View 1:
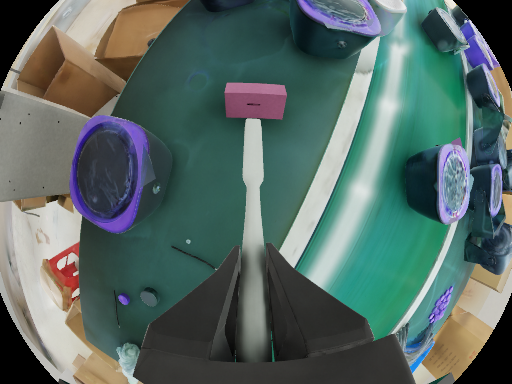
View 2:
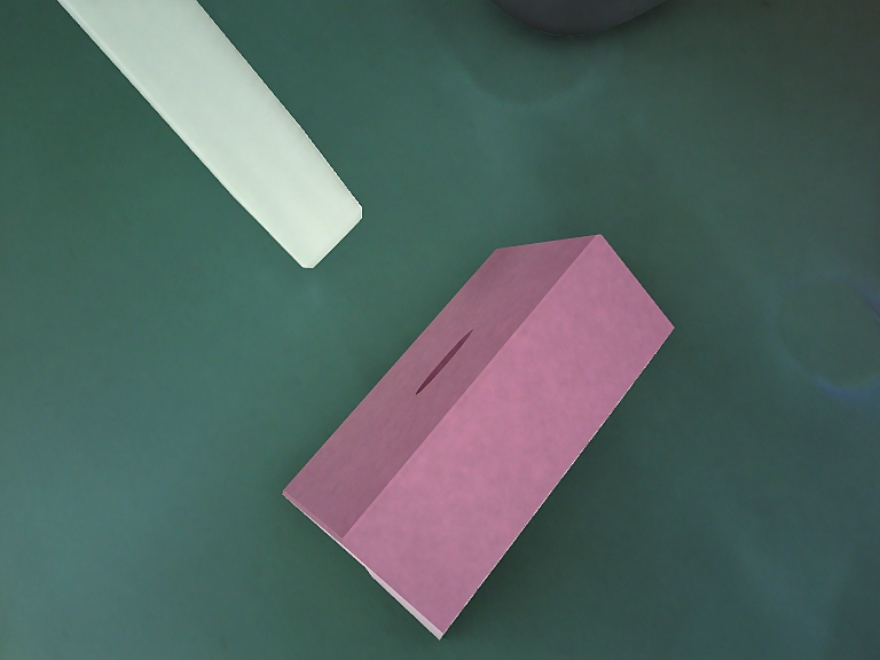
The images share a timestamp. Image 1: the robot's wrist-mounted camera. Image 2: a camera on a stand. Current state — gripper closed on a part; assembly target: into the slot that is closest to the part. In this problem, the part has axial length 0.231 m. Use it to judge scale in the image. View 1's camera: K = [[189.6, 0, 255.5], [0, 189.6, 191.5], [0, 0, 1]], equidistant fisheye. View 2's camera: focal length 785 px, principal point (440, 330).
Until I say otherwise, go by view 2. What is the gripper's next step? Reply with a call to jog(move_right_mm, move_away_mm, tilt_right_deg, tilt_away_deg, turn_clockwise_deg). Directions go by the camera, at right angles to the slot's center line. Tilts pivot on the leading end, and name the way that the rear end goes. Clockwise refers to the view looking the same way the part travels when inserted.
jog(-0.8, 1.4, -2, 8, 0)
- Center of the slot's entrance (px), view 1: (253, 104)
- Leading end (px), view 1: (253, 118)
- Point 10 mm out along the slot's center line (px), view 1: (253, 108)
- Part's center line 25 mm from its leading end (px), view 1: (253, 130)
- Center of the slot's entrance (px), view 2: (444, 361)
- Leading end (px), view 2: (337, 242)
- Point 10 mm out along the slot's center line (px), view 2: (412, 328)
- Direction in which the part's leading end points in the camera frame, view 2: [0.57, 0.68, 0.46]
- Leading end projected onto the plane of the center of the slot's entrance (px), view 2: (449, 360)
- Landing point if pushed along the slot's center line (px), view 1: (253, 103)
